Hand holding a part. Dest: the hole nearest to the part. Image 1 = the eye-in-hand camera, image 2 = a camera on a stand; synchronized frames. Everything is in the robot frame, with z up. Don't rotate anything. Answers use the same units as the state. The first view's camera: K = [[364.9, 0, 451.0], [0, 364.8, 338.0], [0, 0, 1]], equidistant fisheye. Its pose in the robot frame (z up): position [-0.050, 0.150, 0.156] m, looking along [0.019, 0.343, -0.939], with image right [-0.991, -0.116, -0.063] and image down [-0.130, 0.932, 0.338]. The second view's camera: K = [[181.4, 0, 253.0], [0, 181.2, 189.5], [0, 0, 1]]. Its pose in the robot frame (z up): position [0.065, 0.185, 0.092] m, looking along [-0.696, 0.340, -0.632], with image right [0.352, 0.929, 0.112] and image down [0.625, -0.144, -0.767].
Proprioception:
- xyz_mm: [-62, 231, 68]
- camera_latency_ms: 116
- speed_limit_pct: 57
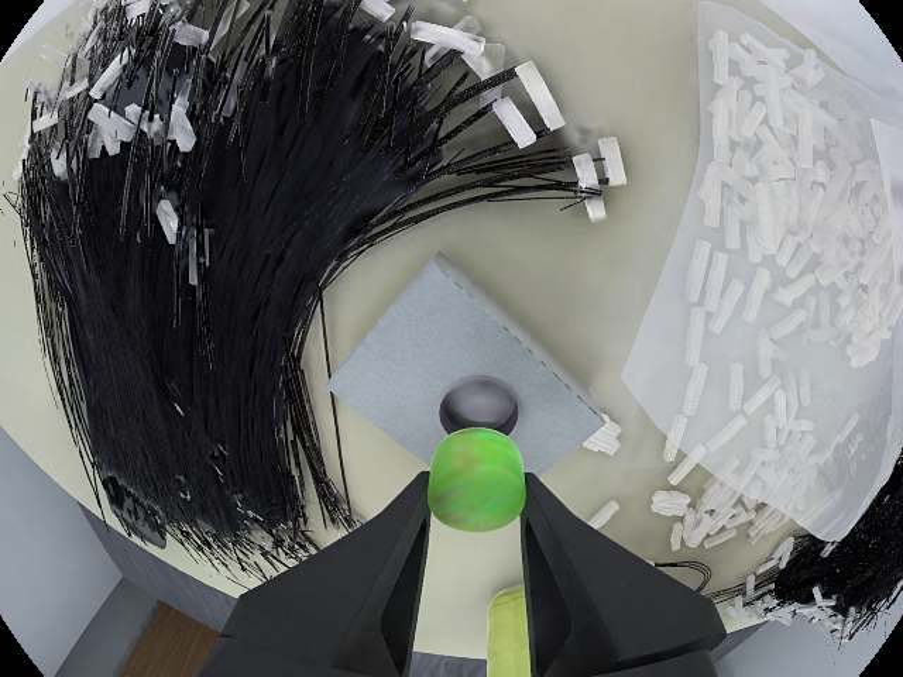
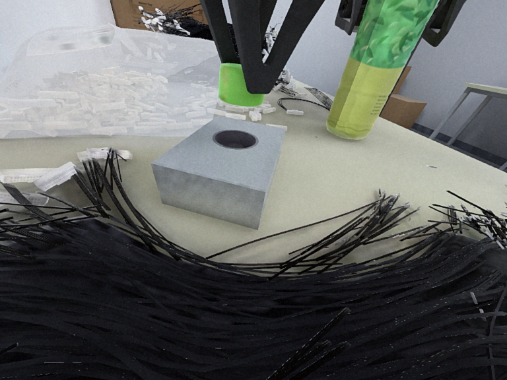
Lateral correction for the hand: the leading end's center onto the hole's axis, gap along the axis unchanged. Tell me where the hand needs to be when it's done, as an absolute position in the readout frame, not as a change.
[-62, 229, 68]
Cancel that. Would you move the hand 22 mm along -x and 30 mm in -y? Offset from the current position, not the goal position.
[-22, -30, 0]
